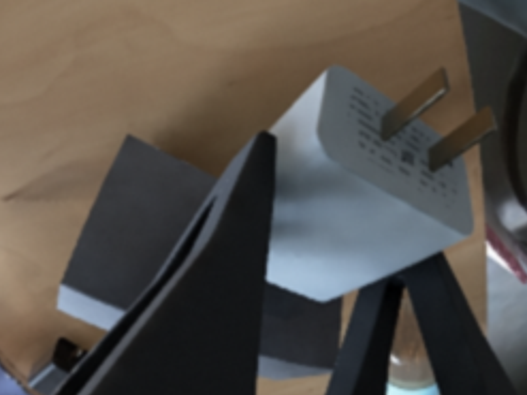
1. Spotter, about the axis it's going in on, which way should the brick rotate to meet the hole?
Counterclockwise

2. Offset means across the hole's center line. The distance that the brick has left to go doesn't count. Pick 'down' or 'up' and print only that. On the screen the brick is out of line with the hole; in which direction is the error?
up

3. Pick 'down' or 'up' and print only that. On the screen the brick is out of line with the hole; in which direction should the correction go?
down
